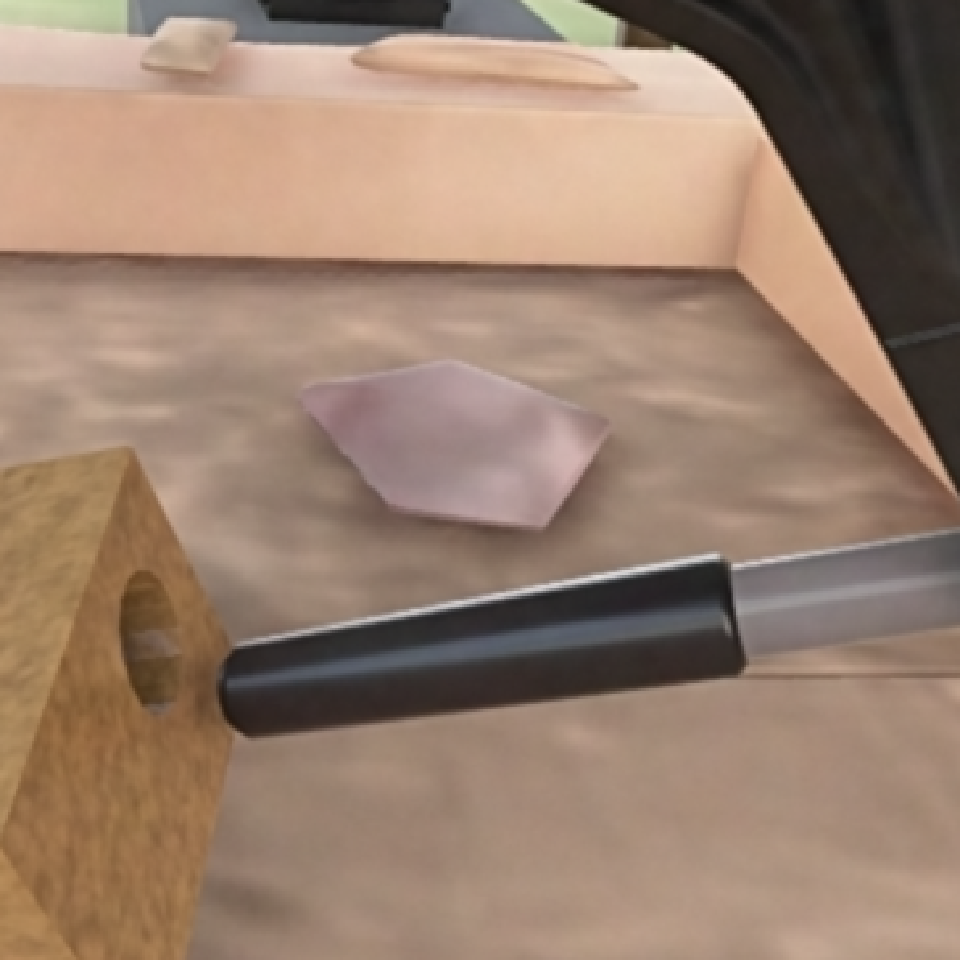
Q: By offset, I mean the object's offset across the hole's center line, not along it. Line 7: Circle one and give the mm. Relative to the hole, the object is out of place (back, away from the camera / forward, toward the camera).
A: Back, away from the camera, 5.0 mm

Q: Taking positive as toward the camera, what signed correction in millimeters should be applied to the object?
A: +5.0 mm

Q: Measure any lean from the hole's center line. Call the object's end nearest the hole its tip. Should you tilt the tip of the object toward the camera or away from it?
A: toward

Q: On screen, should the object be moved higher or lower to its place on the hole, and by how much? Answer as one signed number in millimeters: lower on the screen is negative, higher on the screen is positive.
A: +5.3 mm
